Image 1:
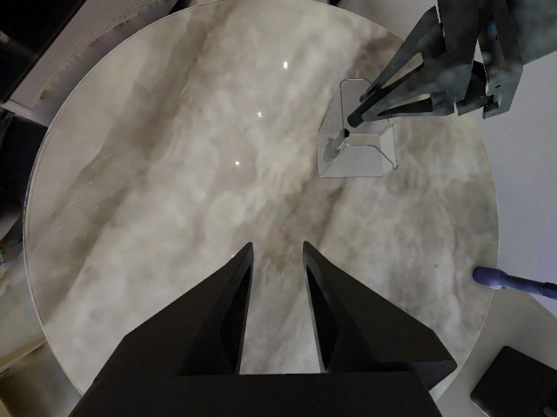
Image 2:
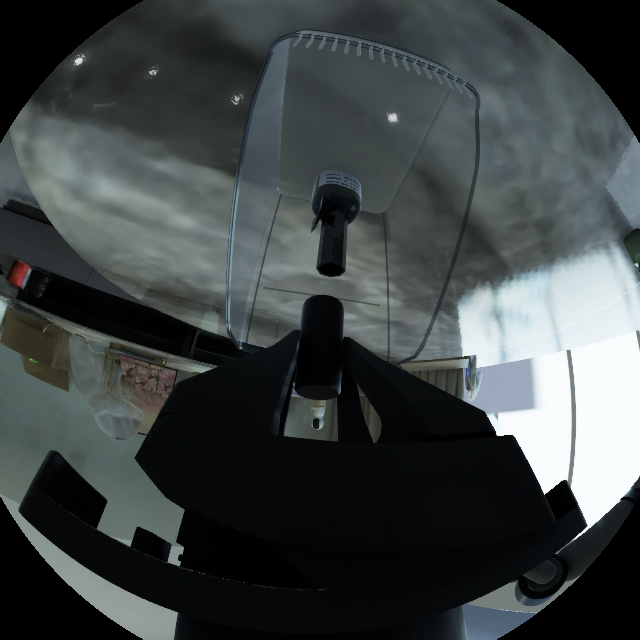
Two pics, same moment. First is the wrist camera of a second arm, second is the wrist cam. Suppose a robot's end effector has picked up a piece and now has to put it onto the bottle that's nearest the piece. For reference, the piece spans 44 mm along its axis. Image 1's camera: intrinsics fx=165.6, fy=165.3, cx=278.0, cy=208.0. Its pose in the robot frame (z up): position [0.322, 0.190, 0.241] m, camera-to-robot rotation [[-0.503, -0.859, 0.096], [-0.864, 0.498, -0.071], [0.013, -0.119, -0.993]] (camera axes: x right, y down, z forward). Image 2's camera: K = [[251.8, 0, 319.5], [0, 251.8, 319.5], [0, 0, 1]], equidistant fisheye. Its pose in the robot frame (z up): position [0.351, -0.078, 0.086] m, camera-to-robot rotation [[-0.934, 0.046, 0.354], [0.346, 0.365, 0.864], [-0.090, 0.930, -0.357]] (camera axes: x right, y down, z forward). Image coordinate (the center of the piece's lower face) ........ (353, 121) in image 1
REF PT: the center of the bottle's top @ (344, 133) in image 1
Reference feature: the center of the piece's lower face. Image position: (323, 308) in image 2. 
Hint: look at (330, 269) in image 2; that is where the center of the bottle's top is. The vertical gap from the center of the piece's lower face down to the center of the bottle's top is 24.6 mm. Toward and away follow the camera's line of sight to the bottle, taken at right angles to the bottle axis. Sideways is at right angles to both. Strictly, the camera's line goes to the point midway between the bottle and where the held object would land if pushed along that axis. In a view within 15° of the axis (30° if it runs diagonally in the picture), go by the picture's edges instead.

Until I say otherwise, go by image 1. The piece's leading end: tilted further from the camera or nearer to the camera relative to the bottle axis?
Nearer
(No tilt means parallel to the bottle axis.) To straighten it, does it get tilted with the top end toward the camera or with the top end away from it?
Top toward
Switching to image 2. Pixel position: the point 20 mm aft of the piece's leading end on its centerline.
(320, 342)
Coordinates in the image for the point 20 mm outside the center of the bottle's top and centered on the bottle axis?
(328, 302)
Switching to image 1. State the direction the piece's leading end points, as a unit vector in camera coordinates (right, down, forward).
[-0.30, 0.14, 0.94]
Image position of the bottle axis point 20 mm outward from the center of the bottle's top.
(350, 124)
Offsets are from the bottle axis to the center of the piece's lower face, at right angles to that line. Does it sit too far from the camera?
Yes.
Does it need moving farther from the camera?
No.
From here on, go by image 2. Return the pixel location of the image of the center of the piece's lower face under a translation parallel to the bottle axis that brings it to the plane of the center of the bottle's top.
(327, 266)
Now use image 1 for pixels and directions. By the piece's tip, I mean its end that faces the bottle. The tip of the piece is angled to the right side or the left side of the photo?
It is angled to the left side.
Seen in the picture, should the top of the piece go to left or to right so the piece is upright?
left
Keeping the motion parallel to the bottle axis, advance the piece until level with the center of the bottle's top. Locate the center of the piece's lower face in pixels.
(345, 131)
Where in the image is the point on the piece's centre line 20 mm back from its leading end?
(365, 110)
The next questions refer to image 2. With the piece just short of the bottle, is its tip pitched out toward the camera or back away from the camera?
Back away from the camera
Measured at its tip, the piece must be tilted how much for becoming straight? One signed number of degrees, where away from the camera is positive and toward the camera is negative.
-17°
